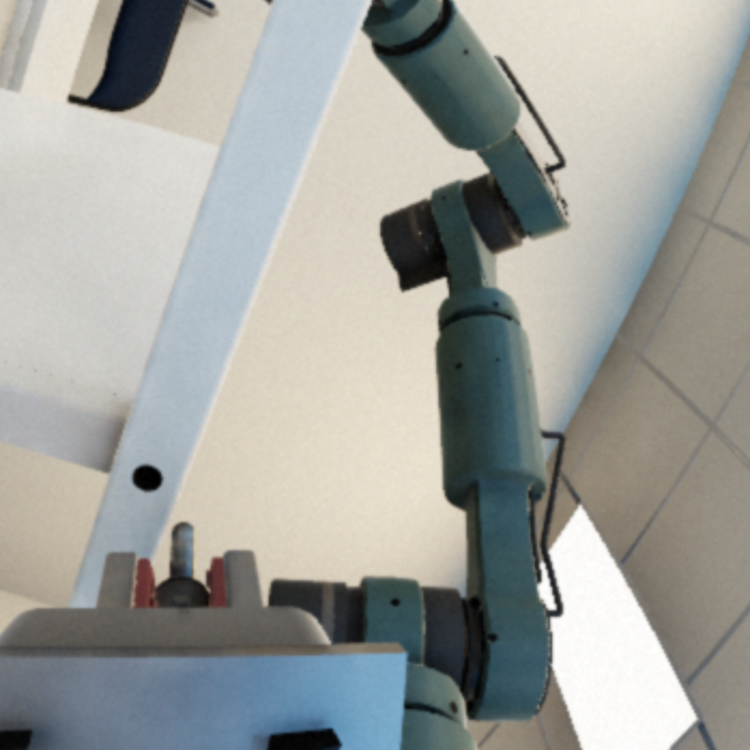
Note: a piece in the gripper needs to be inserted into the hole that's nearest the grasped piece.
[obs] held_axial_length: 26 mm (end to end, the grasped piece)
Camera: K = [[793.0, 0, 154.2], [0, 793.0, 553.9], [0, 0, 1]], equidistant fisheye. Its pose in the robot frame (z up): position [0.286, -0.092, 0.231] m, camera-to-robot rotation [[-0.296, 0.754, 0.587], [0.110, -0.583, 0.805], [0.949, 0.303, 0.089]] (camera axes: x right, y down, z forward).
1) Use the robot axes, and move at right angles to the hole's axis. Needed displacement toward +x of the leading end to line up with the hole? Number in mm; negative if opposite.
-5.0

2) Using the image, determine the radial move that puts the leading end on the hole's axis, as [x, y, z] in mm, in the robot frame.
[-5.0, 0.0, -10.2]

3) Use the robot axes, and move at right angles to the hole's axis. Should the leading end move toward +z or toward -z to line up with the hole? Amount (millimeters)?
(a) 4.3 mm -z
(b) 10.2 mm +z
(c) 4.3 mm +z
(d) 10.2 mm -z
d

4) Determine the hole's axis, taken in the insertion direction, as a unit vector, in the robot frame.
[0.00, 1.00, 0.00]

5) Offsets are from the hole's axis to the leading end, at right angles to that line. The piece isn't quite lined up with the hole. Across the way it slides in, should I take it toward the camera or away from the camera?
toward

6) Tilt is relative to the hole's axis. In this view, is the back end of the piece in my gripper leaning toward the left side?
No

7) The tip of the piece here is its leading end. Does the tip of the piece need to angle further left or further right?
Further right

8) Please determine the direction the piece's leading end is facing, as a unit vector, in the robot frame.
[0.10, 0.99, -0.04]

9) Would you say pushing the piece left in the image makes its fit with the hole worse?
No

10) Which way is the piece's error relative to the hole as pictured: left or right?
Right

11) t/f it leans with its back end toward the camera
true

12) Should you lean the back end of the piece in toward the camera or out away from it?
away

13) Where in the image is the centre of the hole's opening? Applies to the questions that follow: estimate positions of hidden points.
[147, 478]

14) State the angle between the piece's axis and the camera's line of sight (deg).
29.2

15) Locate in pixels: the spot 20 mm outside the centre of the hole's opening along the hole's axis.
[134, 532]

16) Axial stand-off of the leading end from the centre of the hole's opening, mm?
6.9 mm

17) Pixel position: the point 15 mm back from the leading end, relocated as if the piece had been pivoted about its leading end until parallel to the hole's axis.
[176, 575]

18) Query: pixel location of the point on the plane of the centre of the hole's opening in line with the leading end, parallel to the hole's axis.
[186, 512]

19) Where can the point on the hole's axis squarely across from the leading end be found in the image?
[143, 495]
